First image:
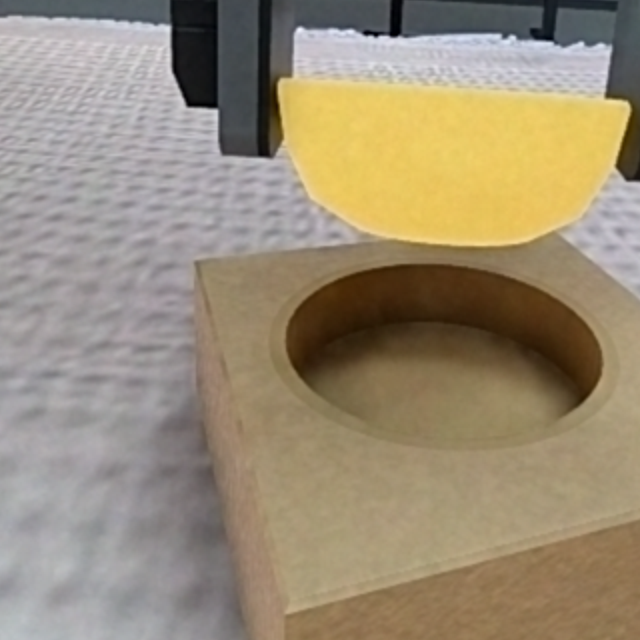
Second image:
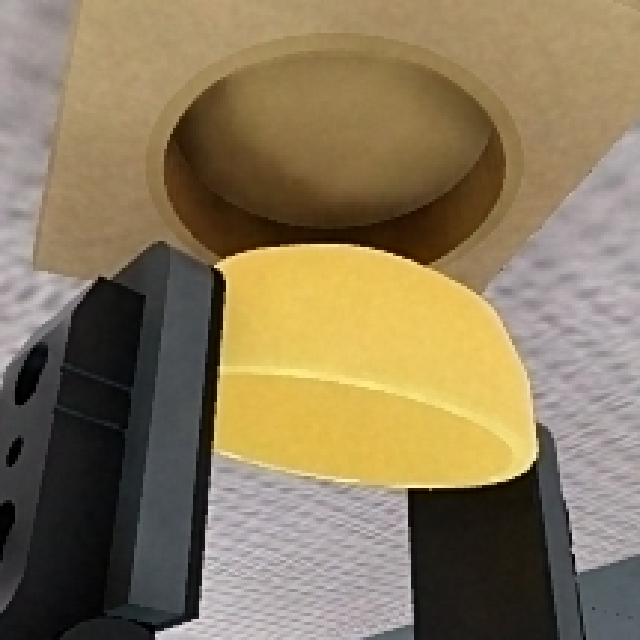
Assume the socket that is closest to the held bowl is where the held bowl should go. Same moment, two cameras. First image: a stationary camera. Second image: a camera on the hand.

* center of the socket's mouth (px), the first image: [443, 335]
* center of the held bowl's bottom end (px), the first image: [443, 228]
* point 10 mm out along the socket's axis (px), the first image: [448, 275]
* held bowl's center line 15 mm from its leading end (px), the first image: [450, 124]
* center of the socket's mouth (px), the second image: [334, 186]
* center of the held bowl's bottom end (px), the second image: [355, 291]
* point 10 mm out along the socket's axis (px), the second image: [336, 242]
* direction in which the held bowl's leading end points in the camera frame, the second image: [0.15, -0.93, 0.35]
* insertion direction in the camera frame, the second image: [-0.03, -0.86, 0.52]
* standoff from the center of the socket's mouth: 18.3 mm
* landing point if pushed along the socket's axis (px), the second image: [350, 185]
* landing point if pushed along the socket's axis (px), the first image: [434, 340]
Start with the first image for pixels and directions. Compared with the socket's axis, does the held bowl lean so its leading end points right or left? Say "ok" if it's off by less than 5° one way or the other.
ok
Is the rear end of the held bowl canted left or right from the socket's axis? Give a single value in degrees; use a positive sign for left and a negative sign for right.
1
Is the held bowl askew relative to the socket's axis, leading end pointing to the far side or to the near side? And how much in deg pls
near side, 15°
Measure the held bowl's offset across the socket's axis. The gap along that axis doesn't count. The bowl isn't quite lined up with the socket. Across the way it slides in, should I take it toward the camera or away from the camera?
away
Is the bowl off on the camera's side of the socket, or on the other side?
the camera's side
